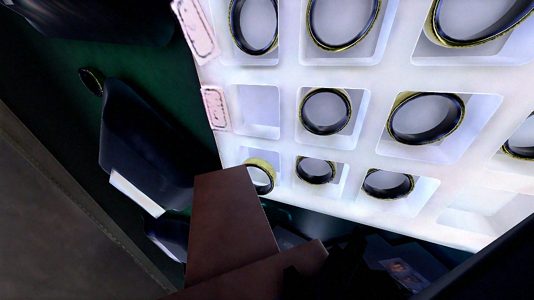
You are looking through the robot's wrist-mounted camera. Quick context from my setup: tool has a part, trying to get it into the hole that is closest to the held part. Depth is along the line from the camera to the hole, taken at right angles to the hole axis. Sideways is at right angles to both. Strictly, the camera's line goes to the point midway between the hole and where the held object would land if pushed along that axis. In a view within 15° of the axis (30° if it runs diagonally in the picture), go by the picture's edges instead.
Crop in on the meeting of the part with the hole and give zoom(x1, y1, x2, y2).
zoom(210, 130, 310, 230)
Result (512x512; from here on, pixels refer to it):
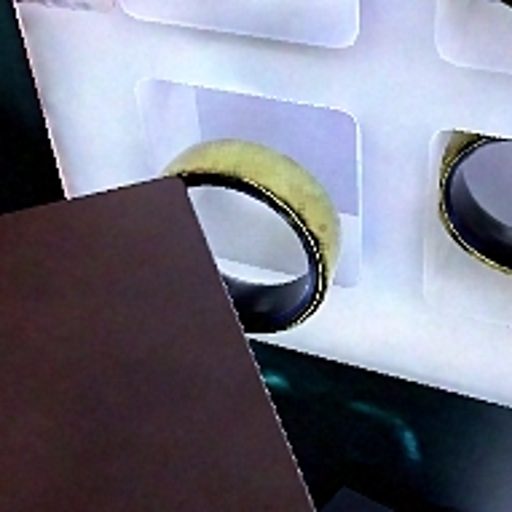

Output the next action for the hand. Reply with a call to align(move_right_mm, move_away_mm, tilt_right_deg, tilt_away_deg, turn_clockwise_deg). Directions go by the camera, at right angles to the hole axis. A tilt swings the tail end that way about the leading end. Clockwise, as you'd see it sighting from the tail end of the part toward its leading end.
align(-1.9, -0.5, 0, 6, 0)

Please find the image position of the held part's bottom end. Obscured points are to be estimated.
(248, 219)

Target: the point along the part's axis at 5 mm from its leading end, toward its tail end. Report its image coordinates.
(233, 246)

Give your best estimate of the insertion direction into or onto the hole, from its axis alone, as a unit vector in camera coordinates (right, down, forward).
[0.35, -0.55, 0.76]

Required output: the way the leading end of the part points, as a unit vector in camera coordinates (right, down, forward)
[0.30, -0.49, 0.82]

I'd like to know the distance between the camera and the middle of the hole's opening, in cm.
10.6 cm

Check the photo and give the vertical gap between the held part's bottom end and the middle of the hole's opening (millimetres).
4.3 mm

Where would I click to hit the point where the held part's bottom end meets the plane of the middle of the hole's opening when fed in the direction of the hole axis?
(262, 197)

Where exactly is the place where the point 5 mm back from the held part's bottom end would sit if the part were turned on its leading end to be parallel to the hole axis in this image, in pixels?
(231, 248)
